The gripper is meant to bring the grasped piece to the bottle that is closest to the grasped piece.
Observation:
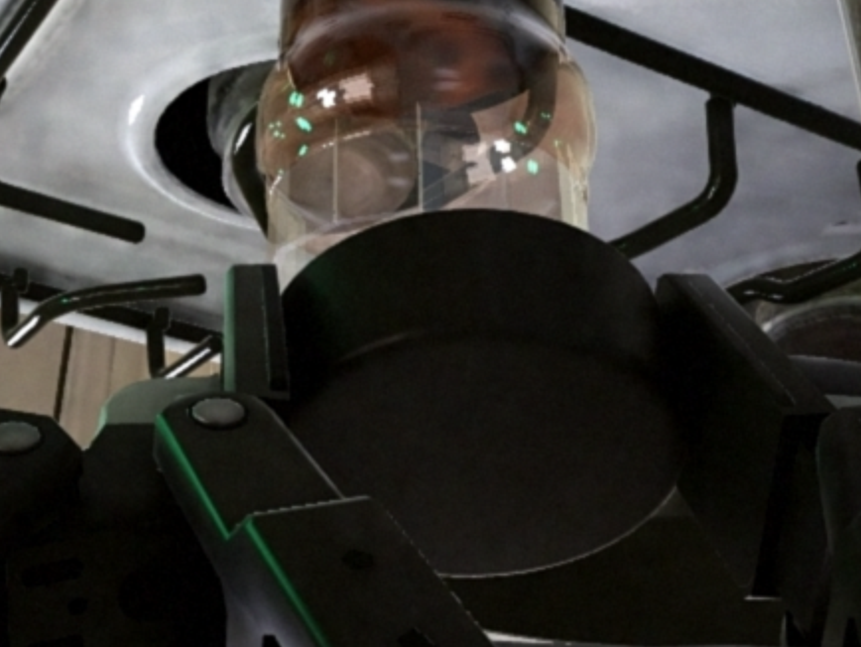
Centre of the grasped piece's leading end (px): (458, 346)
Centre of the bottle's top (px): (424, 283)
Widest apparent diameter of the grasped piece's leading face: 396 px
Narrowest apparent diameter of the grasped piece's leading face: 255 px
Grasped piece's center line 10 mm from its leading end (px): (466, 408)
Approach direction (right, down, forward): [0.08, -0.86, 0.50]
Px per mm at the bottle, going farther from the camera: 3.1
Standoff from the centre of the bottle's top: 11.3 mm
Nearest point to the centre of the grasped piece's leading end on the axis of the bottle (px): (426, 360)
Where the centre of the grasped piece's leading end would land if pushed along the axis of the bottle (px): (455, 268)
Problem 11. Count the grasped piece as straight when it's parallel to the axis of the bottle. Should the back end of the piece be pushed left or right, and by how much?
Left, 4°
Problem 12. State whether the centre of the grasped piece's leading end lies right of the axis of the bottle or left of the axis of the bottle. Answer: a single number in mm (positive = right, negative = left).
+4.1
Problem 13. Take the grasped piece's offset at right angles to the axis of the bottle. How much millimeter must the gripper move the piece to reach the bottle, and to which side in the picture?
4.1 mm to the left
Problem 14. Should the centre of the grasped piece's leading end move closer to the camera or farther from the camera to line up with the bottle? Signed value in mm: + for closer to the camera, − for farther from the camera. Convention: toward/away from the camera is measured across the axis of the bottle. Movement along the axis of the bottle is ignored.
-4.7
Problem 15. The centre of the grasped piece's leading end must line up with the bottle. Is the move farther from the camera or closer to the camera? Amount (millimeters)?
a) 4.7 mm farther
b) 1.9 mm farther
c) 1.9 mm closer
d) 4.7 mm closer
a
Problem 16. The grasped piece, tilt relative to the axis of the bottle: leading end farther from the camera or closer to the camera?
Farther
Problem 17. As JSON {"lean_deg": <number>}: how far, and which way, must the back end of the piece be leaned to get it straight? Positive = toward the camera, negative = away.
{"lean_deg": -18}
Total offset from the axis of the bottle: 6.3 mm
